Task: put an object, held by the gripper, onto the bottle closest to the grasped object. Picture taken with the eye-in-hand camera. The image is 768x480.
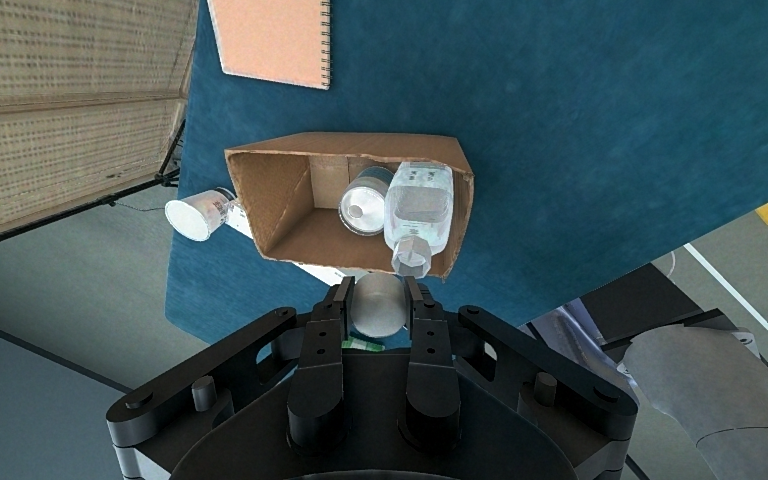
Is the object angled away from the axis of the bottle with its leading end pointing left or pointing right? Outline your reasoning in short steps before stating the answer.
Leading end at (379, 293)
20 mm back along its center line: (378, 316)
If it were straight, that would be at (371, 319)
The difference has a component of 6.8 px right
At about 1.82 px/mm, that's 6.8 / 1.82 = 3.7 mm
Its back end leans asin(3.7 / 20) = 11° that way, so its leading end points left
So: left
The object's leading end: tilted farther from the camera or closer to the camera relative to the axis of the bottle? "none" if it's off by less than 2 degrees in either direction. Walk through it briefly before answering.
If it were straight, the object would be seen about 48° from end-on
It's seen about 38° from end-on
Its back end leans 48 - 38 = 10° closer to the camera, so its leading end points farther from the camera
So: farther
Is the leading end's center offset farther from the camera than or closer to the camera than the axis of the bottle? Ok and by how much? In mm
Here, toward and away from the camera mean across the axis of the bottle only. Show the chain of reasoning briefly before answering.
Leading end at (379, 293), bottle at (410, 265)
Gap along the axis ≈ 23.1 mm
Pushed straight on, it lands at (386, 269)
Its miss has a component of 10.0 px farther from the camera
Scale that way ≈ 1.11 px/mm
Offset = 10.0 / 1.11 = 9.0 mm
So: farther, 9.0 mm
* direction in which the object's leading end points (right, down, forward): [-0.01, -0.43, 0.90]
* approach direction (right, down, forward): [0.20, -0.54, 0.81]
